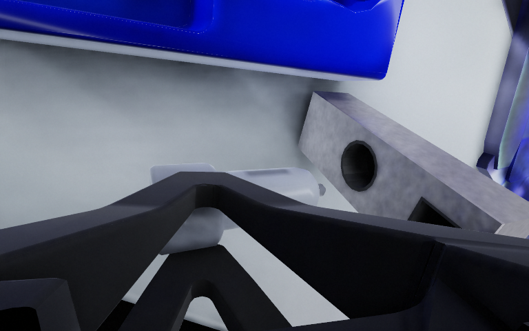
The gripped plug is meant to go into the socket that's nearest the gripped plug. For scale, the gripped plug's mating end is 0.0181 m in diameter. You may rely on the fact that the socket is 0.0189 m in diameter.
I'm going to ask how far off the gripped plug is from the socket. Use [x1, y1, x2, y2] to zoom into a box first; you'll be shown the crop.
[280, 100, 460, 280]
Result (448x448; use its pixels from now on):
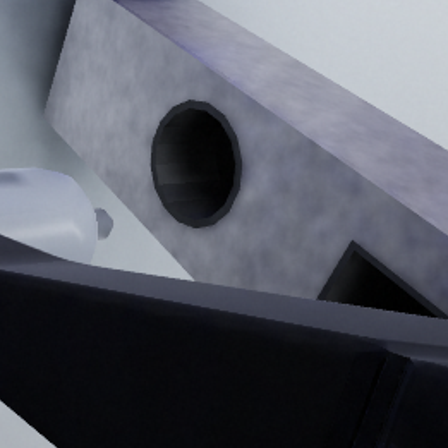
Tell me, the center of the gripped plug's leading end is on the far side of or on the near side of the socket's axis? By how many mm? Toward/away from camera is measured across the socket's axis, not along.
near side, 5.2 mm
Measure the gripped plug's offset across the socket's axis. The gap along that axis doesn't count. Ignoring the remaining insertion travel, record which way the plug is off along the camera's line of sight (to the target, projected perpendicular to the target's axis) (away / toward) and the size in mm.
Toward, 5.2 mm
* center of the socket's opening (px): (192, 164)
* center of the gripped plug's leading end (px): (109, 223)
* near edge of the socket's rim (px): (235, 158)
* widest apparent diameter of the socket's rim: 112 px
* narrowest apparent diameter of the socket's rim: 79 px
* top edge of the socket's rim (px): (187, 108)
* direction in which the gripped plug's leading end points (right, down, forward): [0.91, -0.05, 0.42]
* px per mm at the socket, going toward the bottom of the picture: 5.8
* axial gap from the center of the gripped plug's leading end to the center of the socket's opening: 22.2 mm
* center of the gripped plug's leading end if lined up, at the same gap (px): (85, 170)
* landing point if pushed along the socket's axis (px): (220, 211)
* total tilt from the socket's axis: 0°
